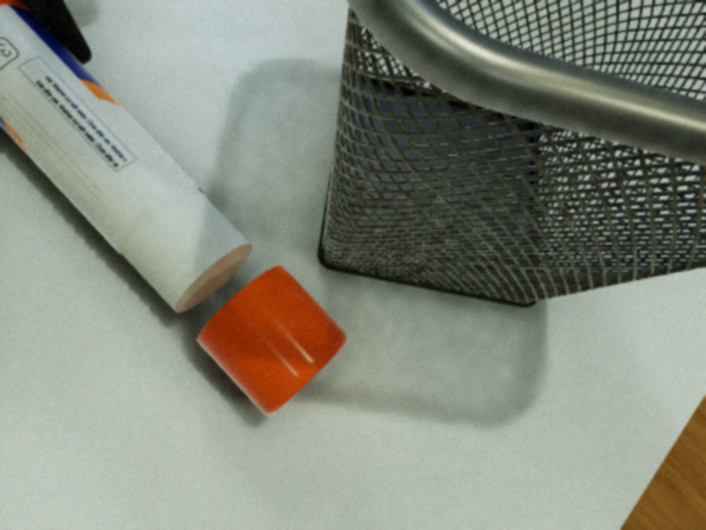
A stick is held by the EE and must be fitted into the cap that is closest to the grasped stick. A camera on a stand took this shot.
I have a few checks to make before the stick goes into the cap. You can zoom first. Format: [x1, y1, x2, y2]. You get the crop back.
[0, 0, 380, 380]
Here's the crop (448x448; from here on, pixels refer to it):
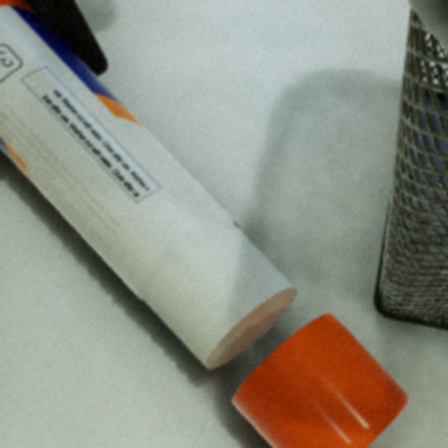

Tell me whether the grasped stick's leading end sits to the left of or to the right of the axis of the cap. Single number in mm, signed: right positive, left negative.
-1
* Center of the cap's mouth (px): [283, 357]
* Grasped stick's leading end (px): [253, 328]
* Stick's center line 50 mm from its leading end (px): [98, 163]
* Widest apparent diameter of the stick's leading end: 119 px
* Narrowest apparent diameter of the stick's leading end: 26 px
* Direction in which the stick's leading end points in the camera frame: [0.69, 0.72, -0.07]
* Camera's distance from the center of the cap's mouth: 13.4 cm
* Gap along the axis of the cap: 9 mm
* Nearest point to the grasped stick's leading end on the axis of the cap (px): [253, 325]
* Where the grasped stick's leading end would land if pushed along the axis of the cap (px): [282, 360]
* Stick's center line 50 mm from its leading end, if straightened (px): [99, 163]
